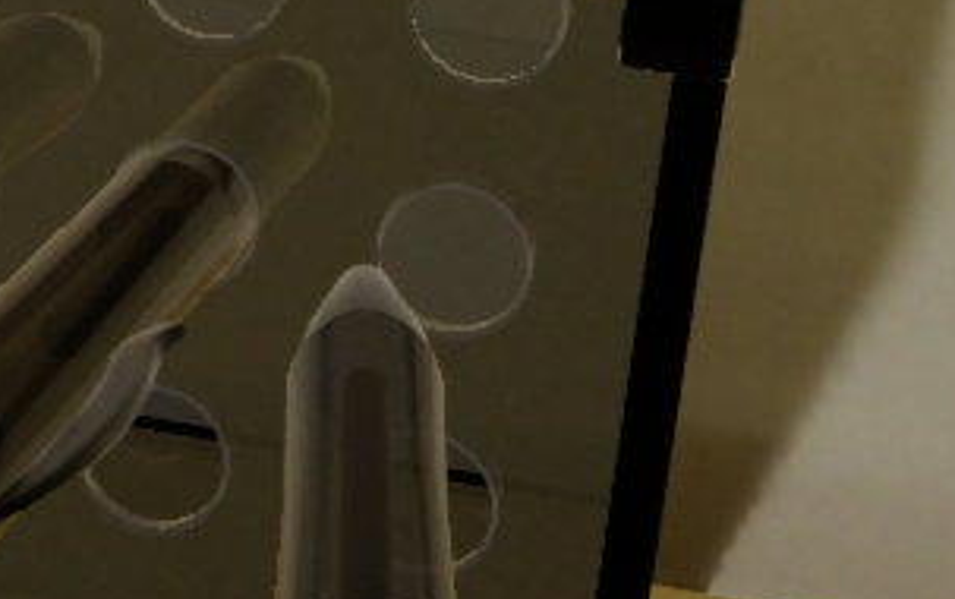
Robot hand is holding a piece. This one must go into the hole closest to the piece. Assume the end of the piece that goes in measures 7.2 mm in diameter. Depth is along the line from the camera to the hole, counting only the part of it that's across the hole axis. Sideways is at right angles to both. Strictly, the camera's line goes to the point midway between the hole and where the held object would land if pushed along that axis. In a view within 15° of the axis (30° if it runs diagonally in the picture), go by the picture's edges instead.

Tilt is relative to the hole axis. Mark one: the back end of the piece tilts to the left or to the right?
right
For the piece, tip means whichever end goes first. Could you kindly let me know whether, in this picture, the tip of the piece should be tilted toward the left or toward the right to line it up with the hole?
The tip should be tilted toward the right.
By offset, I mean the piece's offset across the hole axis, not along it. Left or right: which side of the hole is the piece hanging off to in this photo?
left
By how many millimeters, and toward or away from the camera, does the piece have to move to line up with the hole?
2.2 mm toward the camera.
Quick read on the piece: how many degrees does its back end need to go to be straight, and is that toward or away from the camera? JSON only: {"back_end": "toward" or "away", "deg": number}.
{"back_end": "toward", "deg": 5}
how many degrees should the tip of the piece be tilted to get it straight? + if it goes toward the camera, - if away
-5°
